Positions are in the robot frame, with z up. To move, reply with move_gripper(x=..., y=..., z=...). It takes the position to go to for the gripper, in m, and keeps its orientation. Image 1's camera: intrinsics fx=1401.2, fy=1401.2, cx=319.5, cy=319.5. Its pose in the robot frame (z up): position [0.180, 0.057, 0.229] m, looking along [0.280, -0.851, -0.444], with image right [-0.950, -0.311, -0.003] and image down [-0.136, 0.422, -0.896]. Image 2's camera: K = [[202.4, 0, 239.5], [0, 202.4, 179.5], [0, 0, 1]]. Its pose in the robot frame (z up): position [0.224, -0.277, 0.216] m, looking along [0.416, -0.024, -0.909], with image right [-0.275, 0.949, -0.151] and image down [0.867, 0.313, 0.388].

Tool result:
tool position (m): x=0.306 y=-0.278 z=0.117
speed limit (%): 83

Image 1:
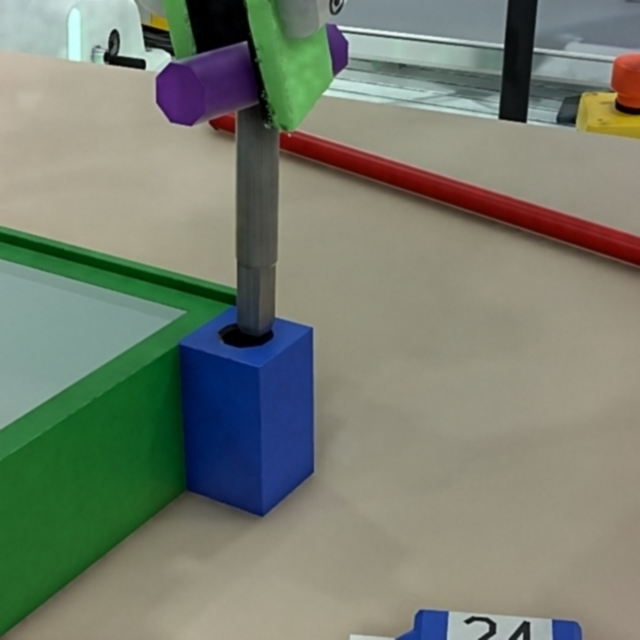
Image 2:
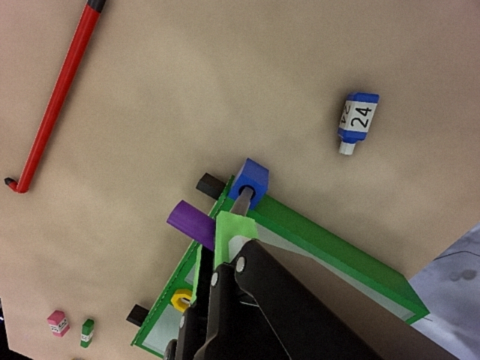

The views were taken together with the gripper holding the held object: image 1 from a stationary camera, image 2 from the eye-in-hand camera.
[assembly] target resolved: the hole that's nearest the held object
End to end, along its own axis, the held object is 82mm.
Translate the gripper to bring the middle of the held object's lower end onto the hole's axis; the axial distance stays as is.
move_gripper(x=0.309, y=-0.278, z=0.117)

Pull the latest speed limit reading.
83%
